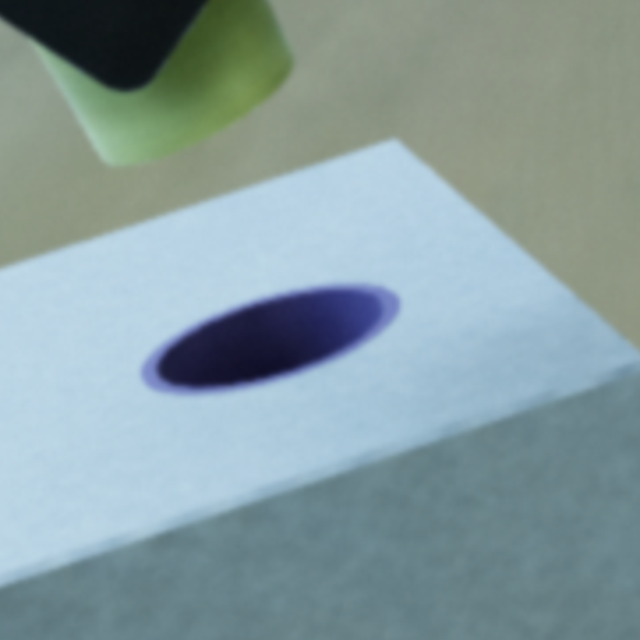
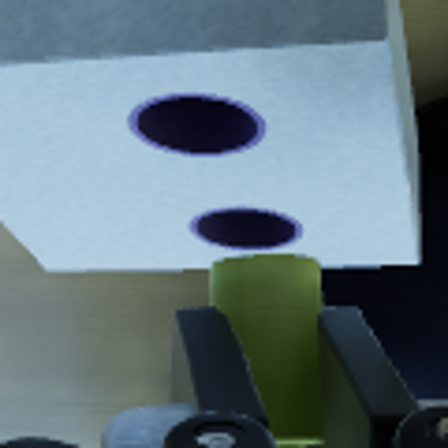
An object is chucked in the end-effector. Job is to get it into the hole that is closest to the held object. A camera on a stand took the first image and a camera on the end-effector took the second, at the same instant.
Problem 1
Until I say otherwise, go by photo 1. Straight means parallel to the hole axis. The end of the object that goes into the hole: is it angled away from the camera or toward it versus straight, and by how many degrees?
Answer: Away from the camera, 4°

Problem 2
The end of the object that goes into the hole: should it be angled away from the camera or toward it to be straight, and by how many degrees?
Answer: Toward the camera, 4°

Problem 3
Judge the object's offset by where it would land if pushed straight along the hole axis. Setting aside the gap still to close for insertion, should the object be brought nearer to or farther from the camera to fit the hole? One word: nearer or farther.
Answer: farther

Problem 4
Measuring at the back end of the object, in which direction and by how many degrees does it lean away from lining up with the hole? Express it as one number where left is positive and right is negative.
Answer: +11°

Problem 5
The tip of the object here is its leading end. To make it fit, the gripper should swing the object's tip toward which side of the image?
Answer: Left

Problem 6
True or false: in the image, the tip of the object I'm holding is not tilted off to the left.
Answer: True
